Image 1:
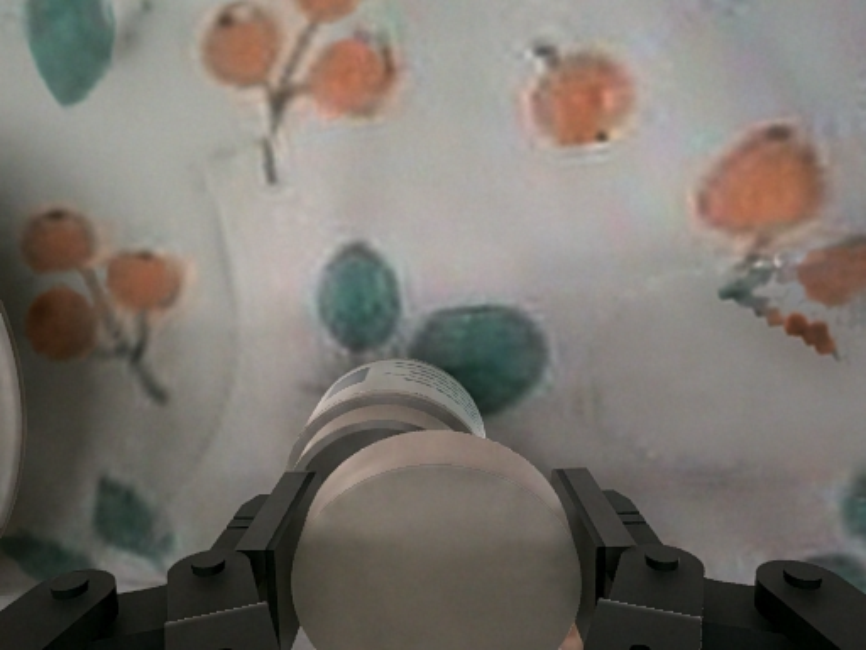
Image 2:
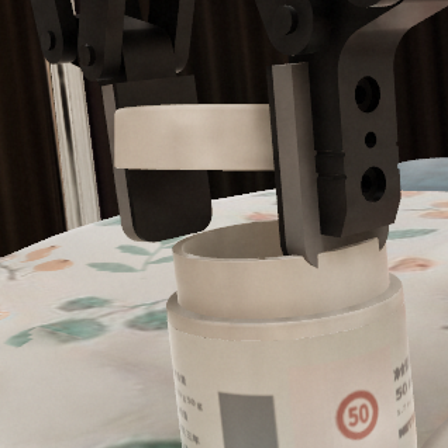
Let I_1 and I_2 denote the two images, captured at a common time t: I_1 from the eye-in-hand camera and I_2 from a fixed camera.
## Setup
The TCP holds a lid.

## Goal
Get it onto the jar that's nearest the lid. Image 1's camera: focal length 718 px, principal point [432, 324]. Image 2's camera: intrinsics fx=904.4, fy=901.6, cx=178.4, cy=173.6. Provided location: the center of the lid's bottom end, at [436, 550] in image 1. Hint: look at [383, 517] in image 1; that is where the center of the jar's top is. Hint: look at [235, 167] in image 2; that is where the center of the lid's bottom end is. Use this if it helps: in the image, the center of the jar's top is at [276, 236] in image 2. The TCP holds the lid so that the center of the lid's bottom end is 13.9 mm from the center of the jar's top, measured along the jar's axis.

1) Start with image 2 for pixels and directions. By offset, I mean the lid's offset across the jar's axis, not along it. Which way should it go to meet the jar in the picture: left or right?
Right
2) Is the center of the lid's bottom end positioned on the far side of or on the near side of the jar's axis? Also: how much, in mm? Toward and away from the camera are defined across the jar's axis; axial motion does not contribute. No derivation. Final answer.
far side, 8.9 mm
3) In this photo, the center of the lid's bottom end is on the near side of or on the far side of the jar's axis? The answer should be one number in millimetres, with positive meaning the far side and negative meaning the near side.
8.9
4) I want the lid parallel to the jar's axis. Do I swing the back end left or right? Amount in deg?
left, 6 degrees
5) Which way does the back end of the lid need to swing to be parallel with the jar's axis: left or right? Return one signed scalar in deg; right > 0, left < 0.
-6
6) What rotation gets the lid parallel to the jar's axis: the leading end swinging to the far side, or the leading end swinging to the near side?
far side
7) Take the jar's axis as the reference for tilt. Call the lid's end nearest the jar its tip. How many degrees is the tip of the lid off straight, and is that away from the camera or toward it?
5°, toward the camera
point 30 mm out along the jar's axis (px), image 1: [368, 595]
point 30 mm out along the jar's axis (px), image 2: [261, 89]
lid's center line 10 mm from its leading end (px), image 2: [235, 120]
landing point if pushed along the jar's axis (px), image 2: [242, 232]
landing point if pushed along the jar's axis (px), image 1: [437, 518]
